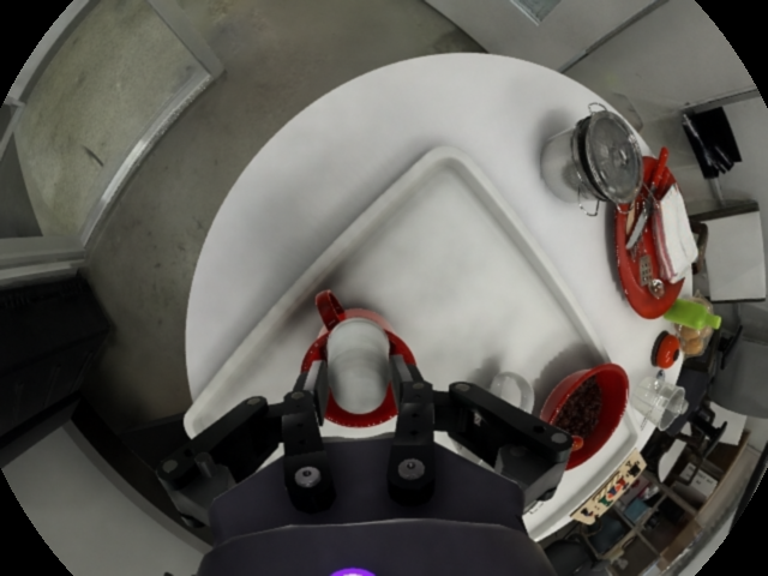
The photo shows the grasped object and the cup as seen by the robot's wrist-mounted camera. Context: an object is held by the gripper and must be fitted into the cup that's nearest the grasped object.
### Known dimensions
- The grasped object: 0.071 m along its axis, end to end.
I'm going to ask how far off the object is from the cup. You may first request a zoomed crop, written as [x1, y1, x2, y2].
[230, 190, 540, 500]
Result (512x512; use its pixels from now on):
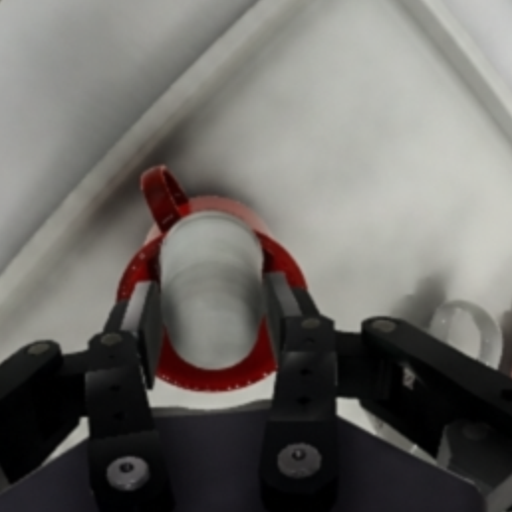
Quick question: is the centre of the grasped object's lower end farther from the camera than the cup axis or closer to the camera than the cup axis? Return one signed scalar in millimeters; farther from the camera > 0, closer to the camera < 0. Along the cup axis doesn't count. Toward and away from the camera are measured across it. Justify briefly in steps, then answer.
Leading end at (211, 259), cup at (213, 316)
Gap along the axis ≈ 1.8 mm
Pushed straight in, it lands at (211, 257)
Its miss has a component of 58.8 px closer to the camera
Scale that way ≈ 1.99 px/mm
Offset = 58.8 / 1.99 = 29.5 mm
Answer: -29.5
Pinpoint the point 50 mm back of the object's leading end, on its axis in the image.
(212, 308)
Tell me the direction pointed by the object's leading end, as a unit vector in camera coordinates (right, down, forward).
[-0.09, -0.15, 0.98]
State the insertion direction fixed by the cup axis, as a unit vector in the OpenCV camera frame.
[-0.10, -0.15, 0.98]
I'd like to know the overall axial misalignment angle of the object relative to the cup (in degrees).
0°
